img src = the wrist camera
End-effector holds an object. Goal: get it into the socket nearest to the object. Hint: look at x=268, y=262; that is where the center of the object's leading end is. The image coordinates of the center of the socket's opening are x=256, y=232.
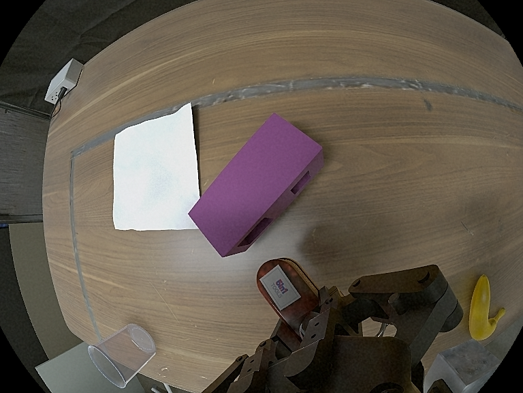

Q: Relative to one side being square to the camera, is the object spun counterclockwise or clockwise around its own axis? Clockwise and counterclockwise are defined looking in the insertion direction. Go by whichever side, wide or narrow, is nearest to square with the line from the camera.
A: Counterclockwise
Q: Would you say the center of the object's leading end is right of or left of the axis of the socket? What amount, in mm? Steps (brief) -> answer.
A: Leading end at x=268, y=262, socket at x=256, y=232
Gap along the axis ≈ 27.3 mm
Pushed straight in, it lands at x=245, y=237
Its miss has a component of 11.4 px left
Scale that way ≈ 1.18 px/mm
Offset = 11.4 / 1.18 = 9.7 mm
Final answer: 9.7 mm left
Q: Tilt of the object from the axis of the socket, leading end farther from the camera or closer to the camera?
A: Farther
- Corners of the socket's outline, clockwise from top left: x=263, y=217, x=274, y=218, x=250, y=244, x=236, y=247
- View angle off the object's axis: 82°
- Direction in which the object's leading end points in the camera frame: [-0.60, -0.69, 0.41]
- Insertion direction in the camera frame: [-0.67, -0.66, 0.33]
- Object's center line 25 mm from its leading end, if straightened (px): x=290, y=284
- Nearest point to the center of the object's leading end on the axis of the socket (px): x=277, y=254
